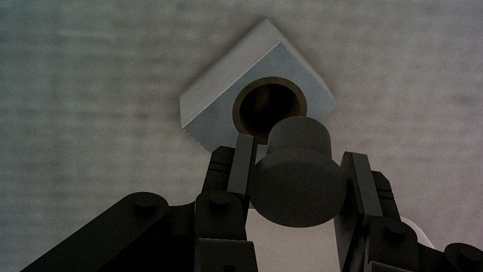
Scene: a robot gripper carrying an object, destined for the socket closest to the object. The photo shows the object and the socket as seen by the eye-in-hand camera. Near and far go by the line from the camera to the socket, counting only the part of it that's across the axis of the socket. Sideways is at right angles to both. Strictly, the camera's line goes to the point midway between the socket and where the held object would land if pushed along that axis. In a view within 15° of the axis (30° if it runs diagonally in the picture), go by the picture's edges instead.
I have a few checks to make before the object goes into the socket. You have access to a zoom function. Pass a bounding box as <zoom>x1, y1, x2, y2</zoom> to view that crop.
<zoom>150, 60, 340, 250</zoom>
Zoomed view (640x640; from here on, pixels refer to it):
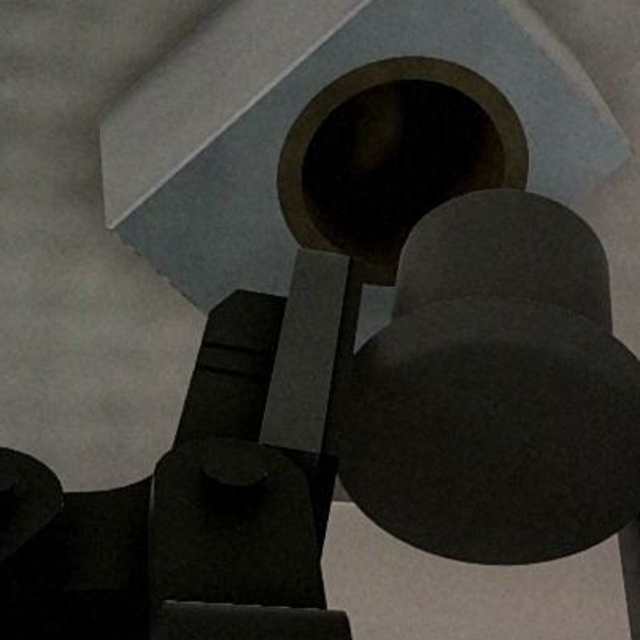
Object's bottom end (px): (503,264)
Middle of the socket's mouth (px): (403,175)
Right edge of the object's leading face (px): (605,243)
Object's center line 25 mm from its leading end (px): (495,439)
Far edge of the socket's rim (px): (438,257)
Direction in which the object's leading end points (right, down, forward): [0.11, -0.64, 0.76]
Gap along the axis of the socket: 21 mm
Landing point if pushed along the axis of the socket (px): (464,175)
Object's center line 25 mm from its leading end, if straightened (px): (561,396)
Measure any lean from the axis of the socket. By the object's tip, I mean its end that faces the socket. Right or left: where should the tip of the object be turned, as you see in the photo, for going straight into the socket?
left
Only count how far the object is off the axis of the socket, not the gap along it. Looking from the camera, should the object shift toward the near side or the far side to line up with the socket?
Near side
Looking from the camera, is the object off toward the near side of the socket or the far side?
Far side
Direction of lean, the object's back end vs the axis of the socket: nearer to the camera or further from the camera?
Further
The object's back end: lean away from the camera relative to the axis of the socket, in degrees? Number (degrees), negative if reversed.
+6
